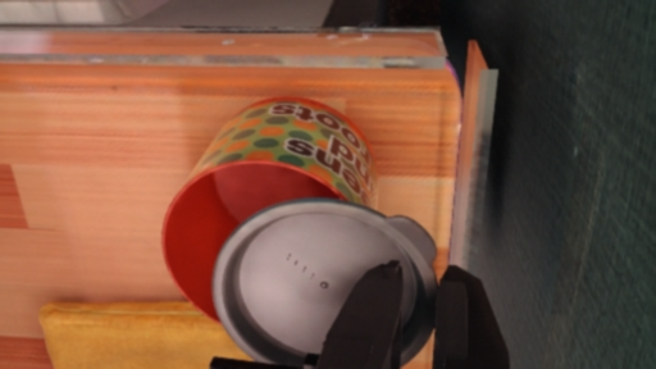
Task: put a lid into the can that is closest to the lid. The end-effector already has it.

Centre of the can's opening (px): (265, 257)
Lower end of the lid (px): (326, 287)
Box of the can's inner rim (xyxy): [164, 163, 369, 337]
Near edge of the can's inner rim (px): (286, 167)
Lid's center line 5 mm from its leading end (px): (324, 297)
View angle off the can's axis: 36°
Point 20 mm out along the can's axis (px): (251, 299)
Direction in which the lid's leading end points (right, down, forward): [0.11, -0.45, 0.89]
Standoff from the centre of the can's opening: 1.4 mm
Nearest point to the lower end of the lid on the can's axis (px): (264, 259)
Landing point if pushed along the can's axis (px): (326, 284)
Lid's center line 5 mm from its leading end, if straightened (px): (324, 298)
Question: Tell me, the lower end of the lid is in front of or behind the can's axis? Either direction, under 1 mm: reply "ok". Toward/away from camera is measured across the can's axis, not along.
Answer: Behind
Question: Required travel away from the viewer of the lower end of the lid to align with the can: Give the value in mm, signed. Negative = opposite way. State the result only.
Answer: -4.3
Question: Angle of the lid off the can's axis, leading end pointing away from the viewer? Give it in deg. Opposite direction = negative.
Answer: +1
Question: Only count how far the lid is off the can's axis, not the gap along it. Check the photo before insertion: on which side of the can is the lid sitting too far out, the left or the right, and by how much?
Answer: The right, 19.6 mm
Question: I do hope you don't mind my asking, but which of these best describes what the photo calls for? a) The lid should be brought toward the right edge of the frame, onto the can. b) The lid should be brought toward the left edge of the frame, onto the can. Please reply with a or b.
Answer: b
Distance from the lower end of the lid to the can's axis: 20.1 mm
